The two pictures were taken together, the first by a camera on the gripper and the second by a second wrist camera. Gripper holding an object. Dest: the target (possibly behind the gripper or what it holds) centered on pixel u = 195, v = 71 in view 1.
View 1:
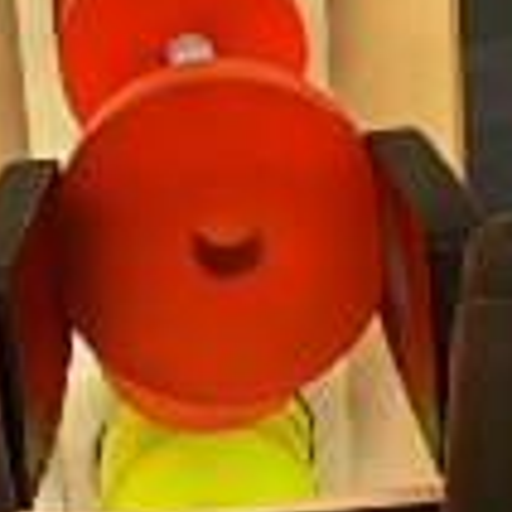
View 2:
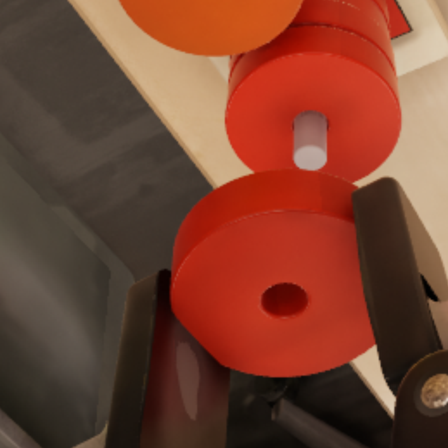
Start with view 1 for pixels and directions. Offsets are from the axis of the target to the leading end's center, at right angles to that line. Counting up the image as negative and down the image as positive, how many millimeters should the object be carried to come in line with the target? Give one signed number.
-10 mm

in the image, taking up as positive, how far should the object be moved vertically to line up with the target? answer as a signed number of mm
+10 mm

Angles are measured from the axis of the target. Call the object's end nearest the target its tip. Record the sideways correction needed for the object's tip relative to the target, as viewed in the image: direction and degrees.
Left, 4°
